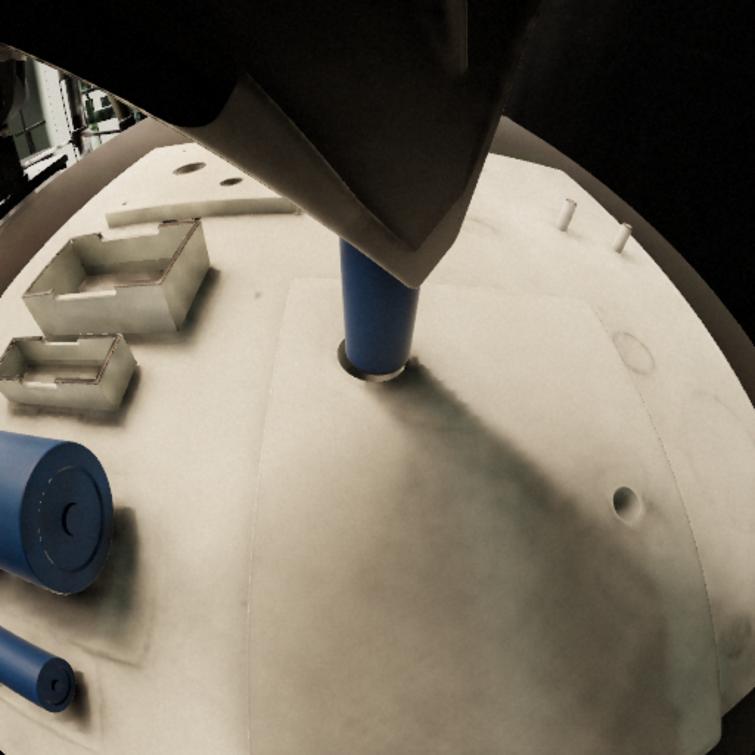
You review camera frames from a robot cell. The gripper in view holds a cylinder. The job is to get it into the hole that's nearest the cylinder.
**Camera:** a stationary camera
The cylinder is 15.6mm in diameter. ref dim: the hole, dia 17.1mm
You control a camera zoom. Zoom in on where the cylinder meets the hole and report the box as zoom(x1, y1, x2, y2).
zoom(270, 210, 480, 420)
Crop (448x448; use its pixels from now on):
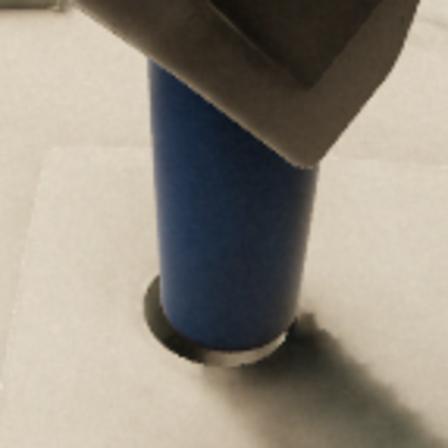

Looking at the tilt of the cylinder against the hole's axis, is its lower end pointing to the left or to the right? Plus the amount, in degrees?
right, 3°

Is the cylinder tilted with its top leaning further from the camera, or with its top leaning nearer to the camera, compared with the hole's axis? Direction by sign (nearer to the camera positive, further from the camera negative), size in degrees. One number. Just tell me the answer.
5

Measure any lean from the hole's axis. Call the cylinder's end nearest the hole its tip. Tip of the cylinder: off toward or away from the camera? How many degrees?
Away, 5°
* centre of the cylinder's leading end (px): [229, 298]
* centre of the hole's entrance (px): [217, 307]
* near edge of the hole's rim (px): [209, 364]
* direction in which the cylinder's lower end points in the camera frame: [-0.03, 0.56, 0.83]
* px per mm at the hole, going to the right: 8.6
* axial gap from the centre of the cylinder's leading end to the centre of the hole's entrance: 2.7 mm
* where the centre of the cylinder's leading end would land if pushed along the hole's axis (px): [227, 314]
